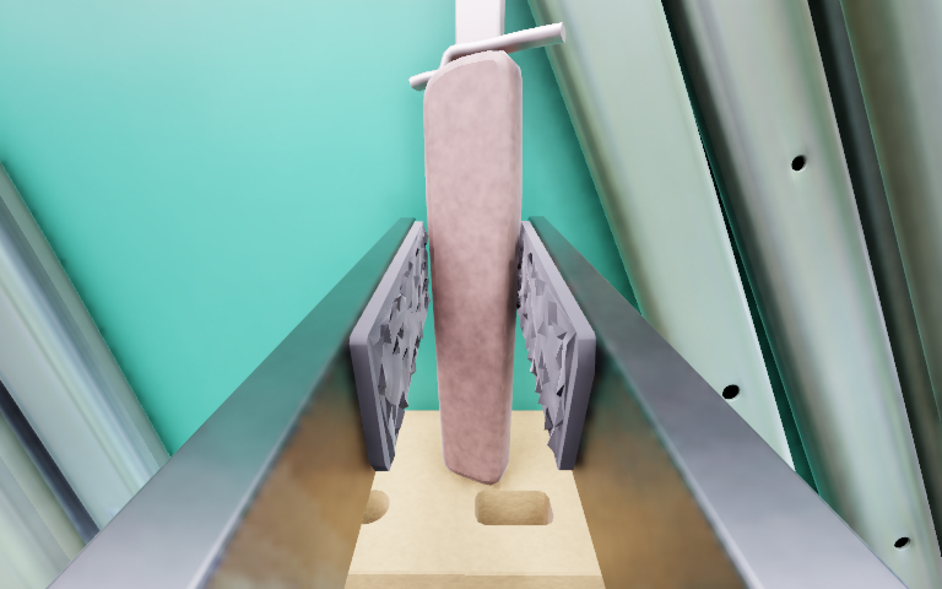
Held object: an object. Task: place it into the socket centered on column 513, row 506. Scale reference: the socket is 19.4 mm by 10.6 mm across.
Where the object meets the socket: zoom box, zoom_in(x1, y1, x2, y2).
zoom_in(270, 230, 590, 550)
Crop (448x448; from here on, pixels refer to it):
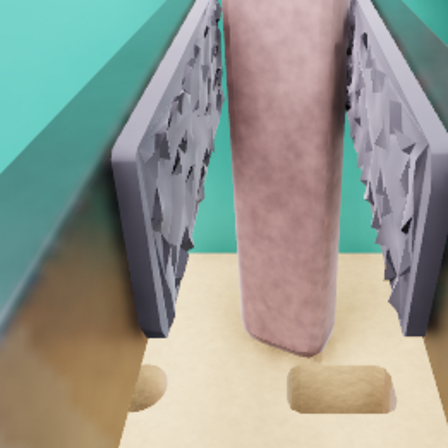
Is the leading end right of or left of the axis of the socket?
Left
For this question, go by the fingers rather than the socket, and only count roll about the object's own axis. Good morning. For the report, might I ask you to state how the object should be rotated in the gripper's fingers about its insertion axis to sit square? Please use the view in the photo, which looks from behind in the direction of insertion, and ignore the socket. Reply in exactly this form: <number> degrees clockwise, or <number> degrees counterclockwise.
25 degrees counterclockwise
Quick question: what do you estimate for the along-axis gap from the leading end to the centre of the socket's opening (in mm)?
0.3 mm
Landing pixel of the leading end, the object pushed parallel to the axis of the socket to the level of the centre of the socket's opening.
(288, 339)
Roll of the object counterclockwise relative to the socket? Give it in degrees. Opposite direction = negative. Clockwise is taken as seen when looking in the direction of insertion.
-25
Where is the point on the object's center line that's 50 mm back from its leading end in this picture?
(287, 104)
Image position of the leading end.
(288, 338)
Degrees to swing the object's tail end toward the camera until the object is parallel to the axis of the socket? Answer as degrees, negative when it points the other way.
0
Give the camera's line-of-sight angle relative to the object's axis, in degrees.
49°
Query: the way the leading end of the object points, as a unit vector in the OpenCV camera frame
[0.01, 0.97, 0.25]
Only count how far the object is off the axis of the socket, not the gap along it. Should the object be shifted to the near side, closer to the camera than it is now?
Yes
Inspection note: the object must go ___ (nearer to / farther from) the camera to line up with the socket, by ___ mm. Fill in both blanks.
Nearer to, 11.4 mm
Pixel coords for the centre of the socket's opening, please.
(340, 388)
